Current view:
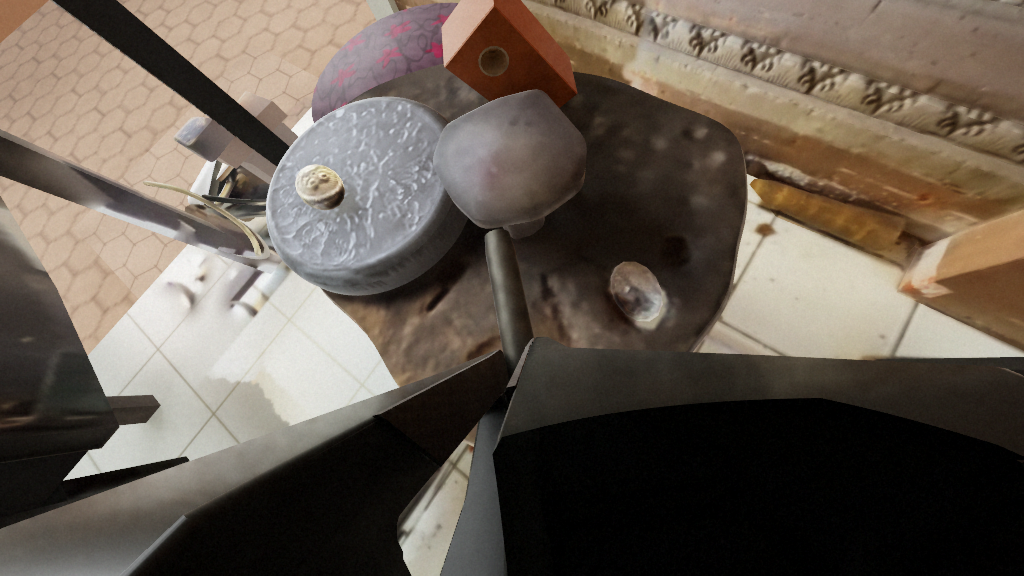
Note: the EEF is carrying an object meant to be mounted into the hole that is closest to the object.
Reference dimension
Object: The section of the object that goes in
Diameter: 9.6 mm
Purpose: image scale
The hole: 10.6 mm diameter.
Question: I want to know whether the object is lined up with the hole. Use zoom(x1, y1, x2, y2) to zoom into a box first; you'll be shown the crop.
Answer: zoom(290, 0, 760, 470)
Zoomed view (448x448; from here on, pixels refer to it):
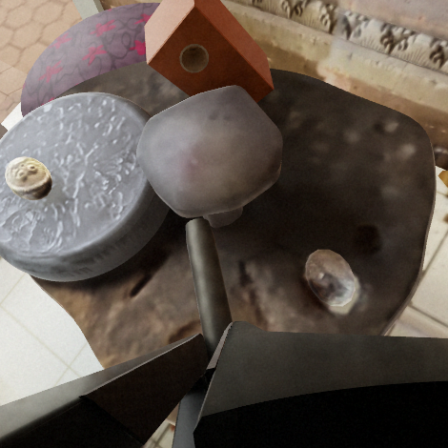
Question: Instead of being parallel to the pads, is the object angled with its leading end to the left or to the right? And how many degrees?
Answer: 0°
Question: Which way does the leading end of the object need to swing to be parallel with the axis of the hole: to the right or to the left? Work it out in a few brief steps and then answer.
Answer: Leading end at [197, 224]
30 mm back along its center line: [213, 307]
If it were straight, that would be at [206, 309]
The difference has a component of 7.5 px to the right
At about 3.17 px/mm, that's 7.5 / 3.17 = 2.4 mm
Its rear end leans asin(2.4 / 30) = 5° that way, so its leading end points to the left
Answer: Right
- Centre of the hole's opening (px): [194, 59]
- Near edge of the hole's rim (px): [193, 46]
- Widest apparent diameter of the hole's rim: 26 px
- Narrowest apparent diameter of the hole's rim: 24 px
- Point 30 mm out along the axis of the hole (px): [201, 115]
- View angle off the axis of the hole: 37°
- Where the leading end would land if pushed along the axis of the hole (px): [179, 61]
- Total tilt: 5°
